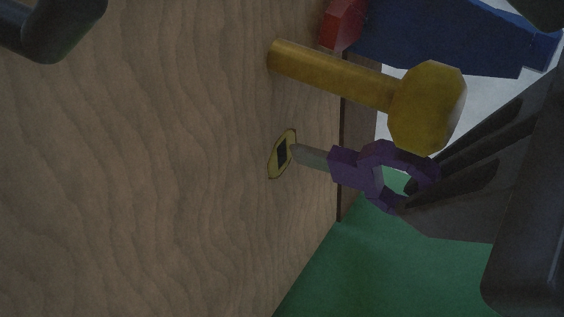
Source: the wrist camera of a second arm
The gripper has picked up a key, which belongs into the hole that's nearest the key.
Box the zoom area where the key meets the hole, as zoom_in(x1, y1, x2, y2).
zoom_in(250, 90, 390, 230)
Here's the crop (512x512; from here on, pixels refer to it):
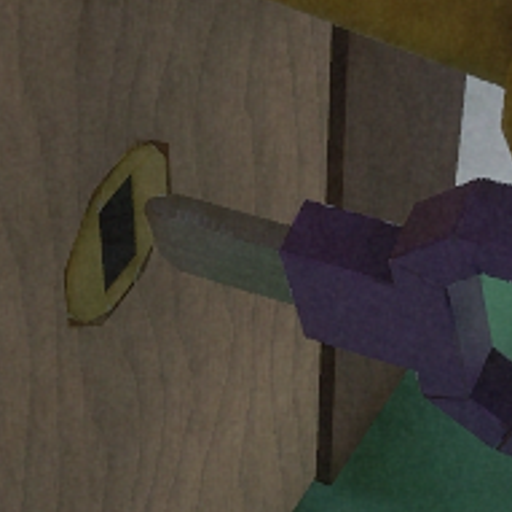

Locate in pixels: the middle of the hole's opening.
x=117, y=234

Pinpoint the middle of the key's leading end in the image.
x=153, y=225

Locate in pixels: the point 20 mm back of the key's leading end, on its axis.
x=353, y=283

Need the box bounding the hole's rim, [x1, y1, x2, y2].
[102, 178, 132, 283]

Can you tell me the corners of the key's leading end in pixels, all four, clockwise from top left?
x=148, y=188, x=168, y=240, x=157, y=261, x=137, y=209

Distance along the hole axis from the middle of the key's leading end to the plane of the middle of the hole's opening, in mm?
6.1 mm

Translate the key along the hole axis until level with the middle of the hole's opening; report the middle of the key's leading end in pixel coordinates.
x=96, y=200

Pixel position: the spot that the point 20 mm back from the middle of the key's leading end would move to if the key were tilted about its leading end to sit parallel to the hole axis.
x=348, y=311

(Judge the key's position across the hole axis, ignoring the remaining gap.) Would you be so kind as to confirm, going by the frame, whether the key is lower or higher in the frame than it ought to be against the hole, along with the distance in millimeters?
Higher, 2.1 mm

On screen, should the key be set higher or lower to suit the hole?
lower

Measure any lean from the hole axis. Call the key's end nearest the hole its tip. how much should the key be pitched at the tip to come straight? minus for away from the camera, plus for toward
+4°

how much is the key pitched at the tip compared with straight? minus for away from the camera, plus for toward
-4°

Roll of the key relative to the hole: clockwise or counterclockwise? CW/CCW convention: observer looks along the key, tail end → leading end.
counterclockwise

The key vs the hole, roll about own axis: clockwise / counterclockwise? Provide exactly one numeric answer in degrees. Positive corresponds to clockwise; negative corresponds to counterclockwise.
-12

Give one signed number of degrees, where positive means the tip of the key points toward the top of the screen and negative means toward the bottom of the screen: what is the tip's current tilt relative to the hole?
-7

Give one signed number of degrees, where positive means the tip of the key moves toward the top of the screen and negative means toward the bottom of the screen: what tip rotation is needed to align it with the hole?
7

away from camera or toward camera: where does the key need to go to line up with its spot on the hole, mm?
away from camera, 8.1 mm

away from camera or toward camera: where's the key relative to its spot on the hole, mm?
toward camera, 8.1 mm
